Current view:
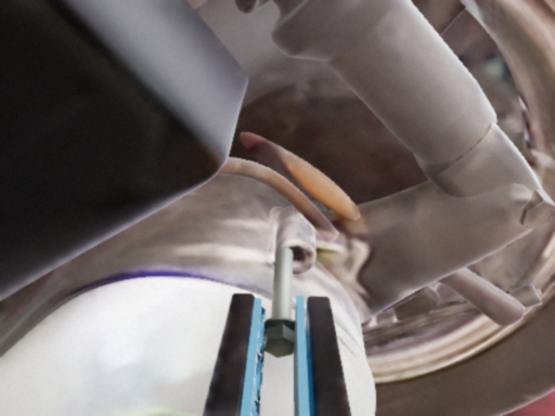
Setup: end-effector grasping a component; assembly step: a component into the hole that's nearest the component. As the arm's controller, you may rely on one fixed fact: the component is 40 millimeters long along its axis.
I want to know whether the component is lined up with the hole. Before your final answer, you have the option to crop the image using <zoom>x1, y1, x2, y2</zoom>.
<zoom>220, 180, 360, 320</zoom>
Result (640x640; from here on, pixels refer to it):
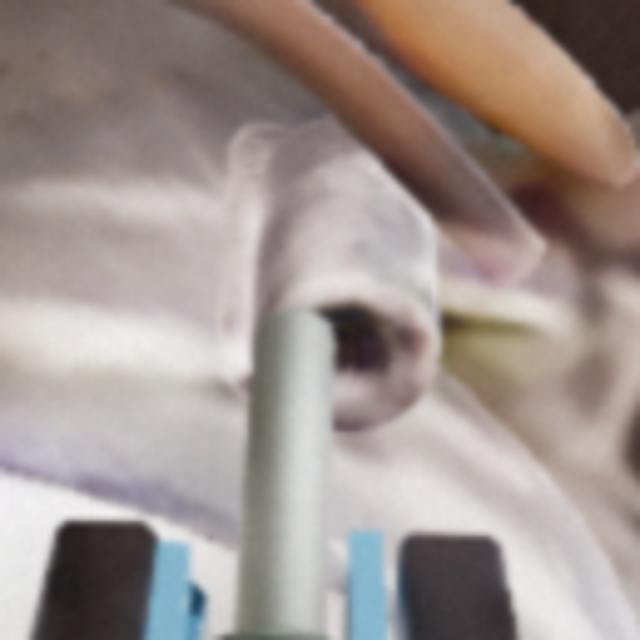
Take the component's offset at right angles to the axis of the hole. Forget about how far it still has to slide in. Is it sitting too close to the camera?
Yes
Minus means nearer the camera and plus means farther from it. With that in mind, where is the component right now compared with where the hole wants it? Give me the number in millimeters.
-7 mm
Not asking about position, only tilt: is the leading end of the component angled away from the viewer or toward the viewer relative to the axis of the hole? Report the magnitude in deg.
toward, 6 degrees
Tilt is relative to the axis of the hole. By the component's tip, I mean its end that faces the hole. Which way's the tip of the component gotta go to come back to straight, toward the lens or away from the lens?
Away
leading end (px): (294, 334)
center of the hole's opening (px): (343, 358)
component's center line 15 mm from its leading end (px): (287, 477)
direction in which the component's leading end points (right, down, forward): [0.04, -0.58, 0.81]
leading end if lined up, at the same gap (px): (341, 413)
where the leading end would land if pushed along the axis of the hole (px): (297, 281)
